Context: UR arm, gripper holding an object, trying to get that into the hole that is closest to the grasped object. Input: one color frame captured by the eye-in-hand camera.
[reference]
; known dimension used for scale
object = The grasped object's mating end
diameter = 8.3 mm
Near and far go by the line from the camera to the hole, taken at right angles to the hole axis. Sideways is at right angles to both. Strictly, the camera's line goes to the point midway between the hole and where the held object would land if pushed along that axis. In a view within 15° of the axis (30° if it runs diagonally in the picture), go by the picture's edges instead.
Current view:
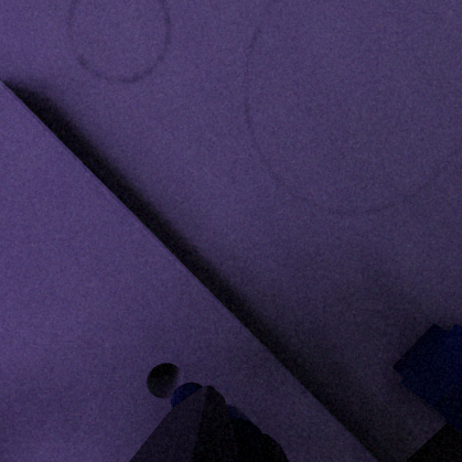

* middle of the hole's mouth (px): (165, 381)
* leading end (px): (188, 399)
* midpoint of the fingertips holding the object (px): (216, 424)
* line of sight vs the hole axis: 24°
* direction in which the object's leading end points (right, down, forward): [-0.24, -0.23, 0.94]
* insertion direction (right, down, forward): [-0.18, -0.30, 0.94]

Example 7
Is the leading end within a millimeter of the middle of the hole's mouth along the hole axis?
no
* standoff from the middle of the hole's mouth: 18.3 mm
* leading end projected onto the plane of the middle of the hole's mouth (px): (172, 369)

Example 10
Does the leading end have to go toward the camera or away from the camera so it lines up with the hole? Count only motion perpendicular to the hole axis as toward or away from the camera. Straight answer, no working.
away

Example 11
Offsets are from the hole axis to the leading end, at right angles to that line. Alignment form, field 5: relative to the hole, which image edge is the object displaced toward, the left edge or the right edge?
Right edge

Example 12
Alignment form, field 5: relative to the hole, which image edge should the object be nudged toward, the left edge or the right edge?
Left edge
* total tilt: 6°
